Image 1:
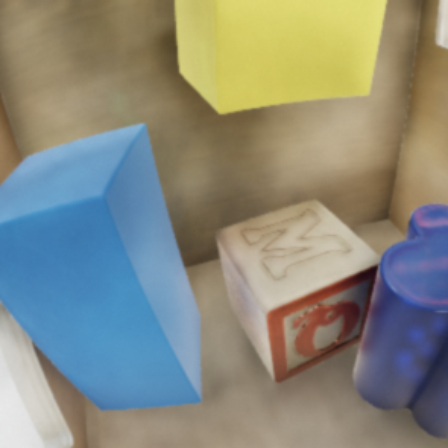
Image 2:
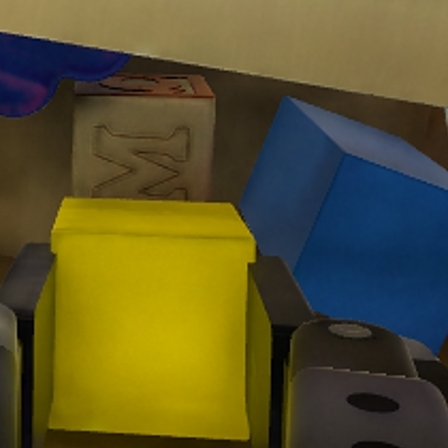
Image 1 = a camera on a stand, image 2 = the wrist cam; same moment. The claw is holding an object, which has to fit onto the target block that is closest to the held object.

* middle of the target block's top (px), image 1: (295, 243)
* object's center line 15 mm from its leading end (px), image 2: (147, 307)
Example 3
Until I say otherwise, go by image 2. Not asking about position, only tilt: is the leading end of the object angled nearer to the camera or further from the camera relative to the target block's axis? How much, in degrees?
6° further
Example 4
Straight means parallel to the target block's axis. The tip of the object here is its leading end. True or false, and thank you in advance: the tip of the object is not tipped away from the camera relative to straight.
False
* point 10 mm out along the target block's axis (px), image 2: (144, 177)
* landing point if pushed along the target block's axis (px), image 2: (138, 224)
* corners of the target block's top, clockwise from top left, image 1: (213, 229), (316, 196), (388, 260), (266, 314)
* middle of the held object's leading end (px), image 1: (266, 79)
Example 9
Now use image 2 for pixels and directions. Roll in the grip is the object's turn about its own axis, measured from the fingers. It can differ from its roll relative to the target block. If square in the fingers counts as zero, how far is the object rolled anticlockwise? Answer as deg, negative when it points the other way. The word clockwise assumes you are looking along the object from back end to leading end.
0
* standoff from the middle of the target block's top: 35 mm
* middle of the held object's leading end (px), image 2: (145, 283)
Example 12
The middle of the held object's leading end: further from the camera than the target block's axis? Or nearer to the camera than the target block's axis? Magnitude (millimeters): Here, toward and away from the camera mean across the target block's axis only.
13 mm further
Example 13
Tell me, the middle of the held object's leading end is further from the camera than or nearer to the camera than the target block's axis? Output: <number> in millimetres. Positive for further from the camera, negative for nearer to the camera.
13
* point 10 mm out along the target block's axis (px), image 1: (295, 206)
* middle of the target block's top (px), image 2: (142, 165)
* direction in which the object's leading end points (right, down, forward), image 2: [0.10, -0.04, 0.99]
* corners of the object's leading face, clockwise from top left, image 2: (63, 196), (232, 202), (227, 371), (59, 361)
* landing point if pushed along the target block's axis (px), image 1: (273, 215)
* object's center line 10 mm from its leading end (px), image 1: (268, 33)
